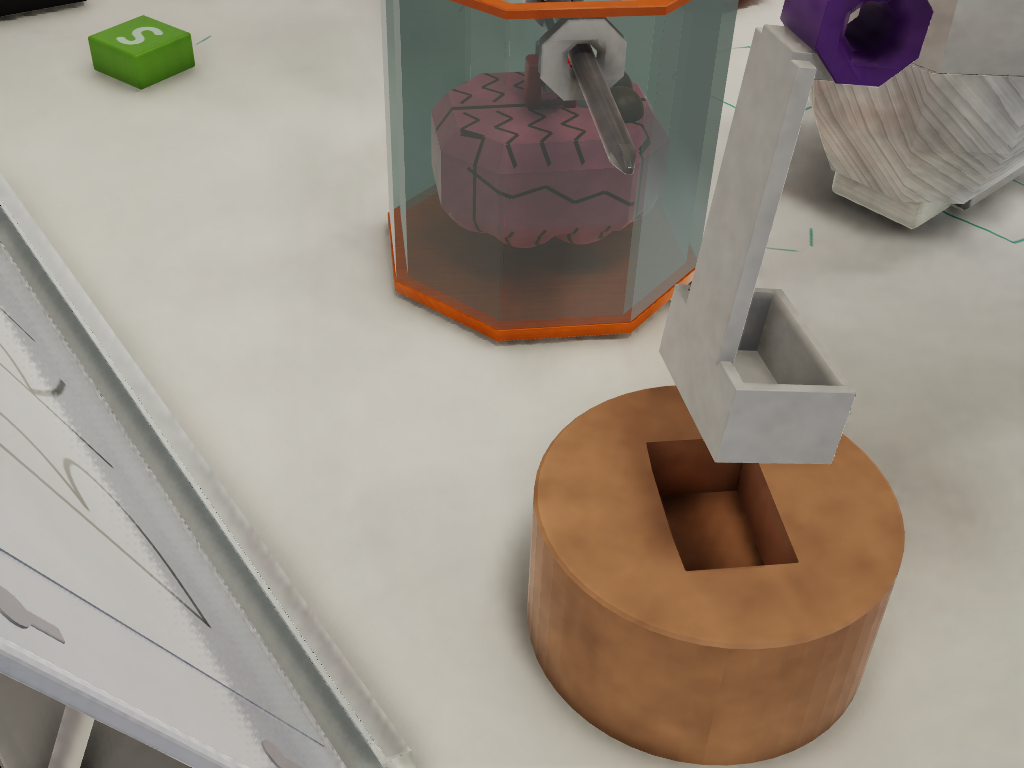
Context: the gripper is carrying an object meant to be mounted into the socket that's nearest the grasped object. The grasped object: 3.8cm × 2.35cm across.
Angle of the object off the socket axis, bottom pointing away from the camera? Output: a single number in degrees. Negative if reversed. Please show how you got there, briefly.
If it were straight, the object would be seen about 51° from end-on
It's seen about 59° from end-on
Its rear end leans 59 - 51 = 8° farther from the camera, so its bottom points closer to the camera
=> -8

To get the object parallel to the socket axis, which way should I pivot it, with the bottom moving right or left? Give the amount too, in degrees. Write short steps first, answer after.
Bottom at (740, 405)
50 mm back along its center line: (810, 165)
If it were straight, that would be at (784, 179)
The difference has a component of 23.3 px right
At about 5.99 px/mm, that's 23.3 / 5.99 = 3.9 mm
Its rear end leans asin(3.9 / 50) = 4° that way, so its bottom points left
=> right, 4°

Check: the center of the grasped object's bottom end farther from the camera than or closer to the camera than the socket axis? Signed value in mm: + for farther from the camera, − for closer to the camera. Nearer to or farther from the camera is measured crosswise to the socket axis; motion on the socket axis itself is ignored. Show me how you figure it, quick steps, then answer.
Bottom at (740, 405), socket at (717, 499)
Gap along the axis ≈ 32.4 mm
Pushed straight in, it lands at (717, 521)
Its miss has a component of 21.8 px closer to the camera
Scale that way ≈ 3.28 px/mm
Offset = 21.8 / 3.28 = 6.6 mm
=> -6.6

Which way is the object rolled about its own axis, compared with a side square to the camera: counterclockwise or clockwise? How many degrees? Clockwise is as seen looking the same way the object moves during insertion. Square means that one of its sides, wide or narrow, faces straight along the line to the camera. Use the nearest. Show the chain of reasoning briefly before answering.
Across its bottom, its midline runs from (684, 403) to (795, 406)
Square to the camera, that would run from (682, 388) to (798, 422)
So it's rolled about 27° counterclockwise
=> counterclockwise, 27°
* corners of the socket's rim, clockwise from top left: (643, 442), (747, 436), (799, 562), (682, 571)
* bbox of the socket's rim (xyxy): [643, 436, 799, 571]
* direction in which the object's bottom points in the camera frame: [-0.14, 0.84, 0.53]
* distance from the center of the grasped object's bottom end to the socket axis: 6.7 mm
